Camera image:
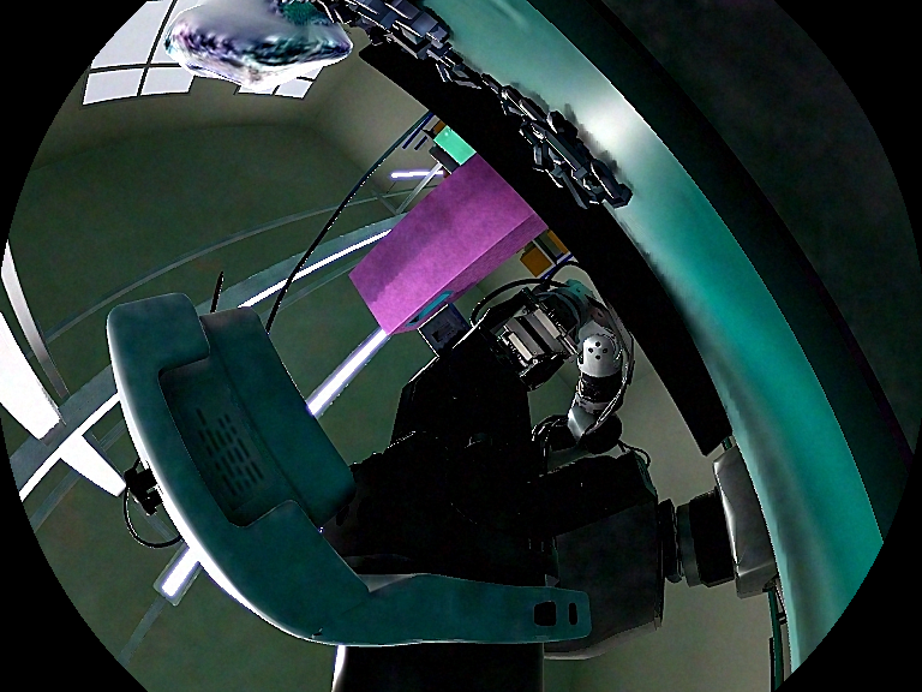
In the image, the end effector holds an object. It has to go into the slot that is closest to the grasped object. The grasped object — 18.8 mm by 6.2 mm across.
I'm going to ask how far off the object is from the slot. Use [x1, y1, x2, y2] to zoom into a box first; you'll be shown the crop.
[360, 230, 490, 360]
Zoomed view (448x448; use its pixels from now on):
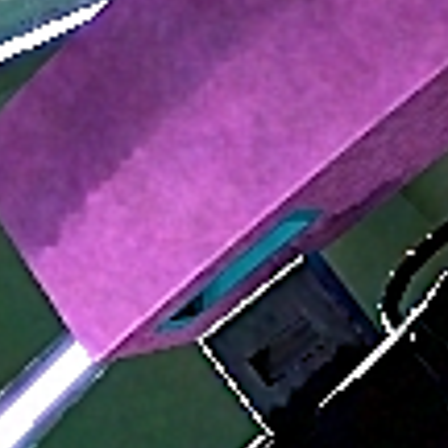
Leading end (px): (256, 294)
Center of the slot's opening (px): (237, 271)
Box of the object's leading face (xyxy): [195, 248, 317, 340]
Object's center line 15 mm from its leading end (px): (326, 386)
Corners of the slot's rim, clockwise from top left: (166, 322), (284, 221), (310, 221), (196, 316)
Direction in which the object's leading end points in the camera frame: [-0.60, -0.80, -0.04]
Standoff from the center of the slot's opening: 3 mm
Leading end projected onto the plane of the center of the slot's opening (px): (243, 276)

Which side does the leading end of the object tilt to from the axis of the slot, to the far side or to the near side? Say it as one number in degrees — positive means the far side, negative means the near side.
-7

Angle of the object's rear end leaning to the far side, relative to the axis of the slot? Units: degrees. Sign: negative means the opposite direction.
7

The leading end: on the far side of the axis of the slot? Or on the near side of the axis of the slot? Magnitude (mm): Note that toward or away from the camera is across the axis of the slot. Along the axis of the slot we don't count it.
Unclear from this view: probably between 2 mm to the far side and 12 mm to the far side. A closer look or another angle would help.

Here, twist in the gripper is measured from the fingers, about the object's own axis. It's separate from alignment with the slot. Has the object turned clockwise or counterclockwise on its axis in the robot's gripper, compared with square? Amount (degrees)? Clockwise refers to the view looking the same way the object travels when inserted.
Clockwise, 5°

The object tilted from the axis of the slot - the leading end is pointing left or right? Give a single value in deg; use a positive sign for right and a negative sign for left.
-2

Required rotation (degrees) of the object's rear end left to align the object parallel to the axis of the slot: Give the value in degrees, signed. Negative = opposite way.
2

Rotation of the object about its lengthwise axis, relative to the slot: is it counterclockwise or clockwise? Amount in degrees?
0°
